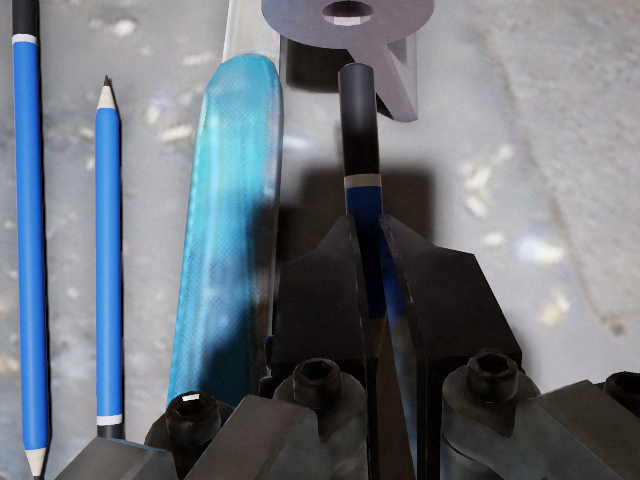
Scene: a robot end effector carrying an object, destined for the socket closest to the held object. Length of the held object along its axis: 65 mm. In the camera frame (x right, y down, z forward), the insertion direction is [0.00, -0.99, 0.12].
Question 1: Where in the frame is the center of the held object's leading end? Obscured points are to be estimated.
(355, 64)
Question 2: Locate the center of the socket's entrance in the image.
(347, 13)
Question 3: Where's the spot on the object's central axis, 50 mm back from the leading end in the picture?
(370, 305)
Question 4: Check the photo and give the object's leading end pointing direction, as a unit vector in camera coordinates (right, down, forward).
[-0.06, -1.00, 0.05]
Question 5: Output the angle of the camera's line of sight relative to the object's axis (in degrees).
72°
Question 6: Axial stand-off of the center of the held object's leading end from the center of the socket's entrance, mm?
10.5 mm
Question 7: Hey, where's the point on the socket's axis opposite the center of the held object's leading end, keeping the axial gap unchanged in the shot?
(347, 61)
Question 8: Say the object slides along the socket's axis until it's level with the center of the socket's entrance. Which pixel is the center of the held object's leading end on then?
(355, 16)
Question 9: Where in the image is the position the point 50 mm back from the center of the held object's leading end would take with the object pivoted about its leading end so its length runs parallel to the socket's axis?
(357, 306)
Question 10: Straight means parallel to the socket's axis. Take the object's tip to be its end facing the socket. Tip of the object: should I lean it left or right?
Right.
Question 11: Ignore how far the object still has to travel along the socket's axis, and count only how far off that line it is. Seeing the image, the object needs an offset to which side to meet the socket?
The left
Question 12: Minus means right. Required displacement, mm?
1.6 mm
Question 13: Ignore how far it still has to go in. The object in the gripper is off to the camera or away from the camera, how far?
Away from the camera, 1.6 mm.
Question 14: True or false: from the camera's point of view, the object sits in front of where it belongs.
False
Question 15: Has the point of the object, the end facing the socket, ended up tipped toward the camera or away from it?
Toward the camera
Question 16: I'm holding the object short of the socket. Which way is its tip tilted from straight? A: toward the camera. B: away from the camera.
A
